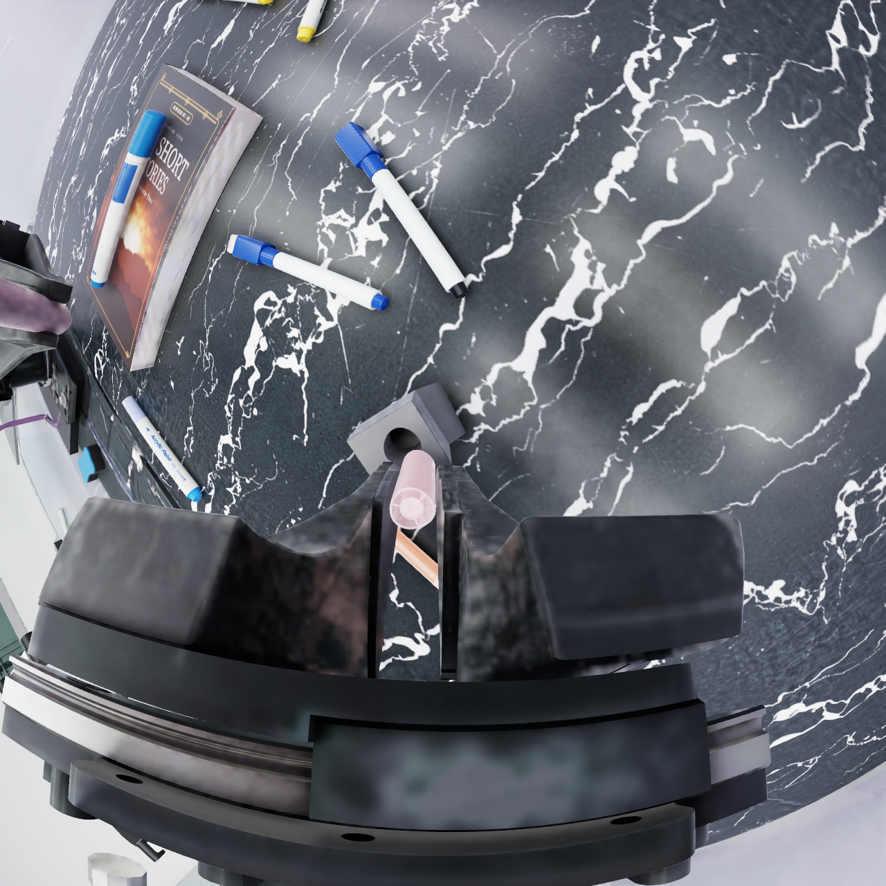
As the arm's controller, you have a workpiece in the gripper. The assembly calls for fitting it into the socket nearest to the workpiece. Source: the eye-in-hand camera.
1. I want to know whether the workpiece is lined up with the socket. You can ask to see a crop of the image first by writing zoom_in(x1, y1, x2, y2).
zoom_in(350, 390, 470, 510)
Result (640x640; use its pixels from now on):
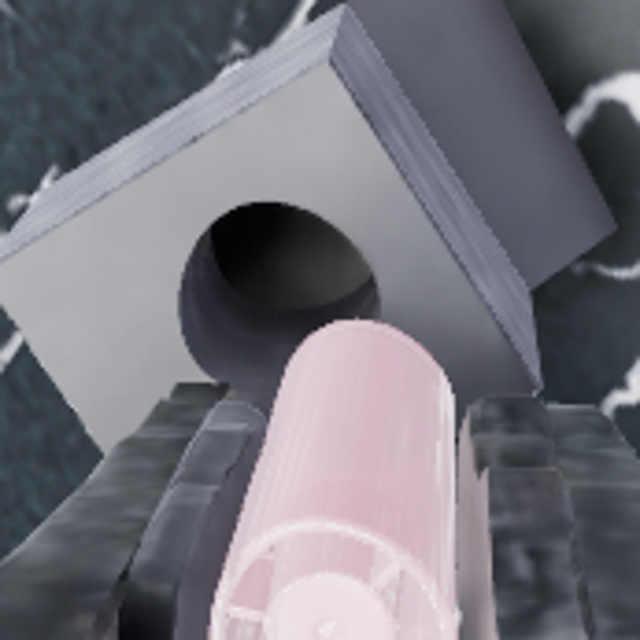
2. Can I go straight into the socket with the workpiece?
Not yet. Move the workpiece 7.0 mm left and 5.2 mm towards the camera. Then slide it straight in.
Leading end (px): (364, 404)
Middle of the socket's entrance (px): (276, 302)
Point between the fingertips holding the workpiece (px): (366, 358)
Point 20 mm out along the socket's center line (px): (252, 392)
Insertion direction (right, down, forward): [-0.02, -0.26, 0.97]
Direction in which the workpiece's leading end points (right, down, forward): [-0.01, -0.26, 0.97]
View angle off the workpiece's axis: 18°
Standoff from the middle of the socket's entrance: 2.5 mm
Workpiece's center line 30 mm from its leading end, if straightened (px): (345, 574)
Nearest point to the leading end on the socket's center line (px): (273, 312)
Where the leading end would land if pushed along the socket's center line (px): (365, 393)
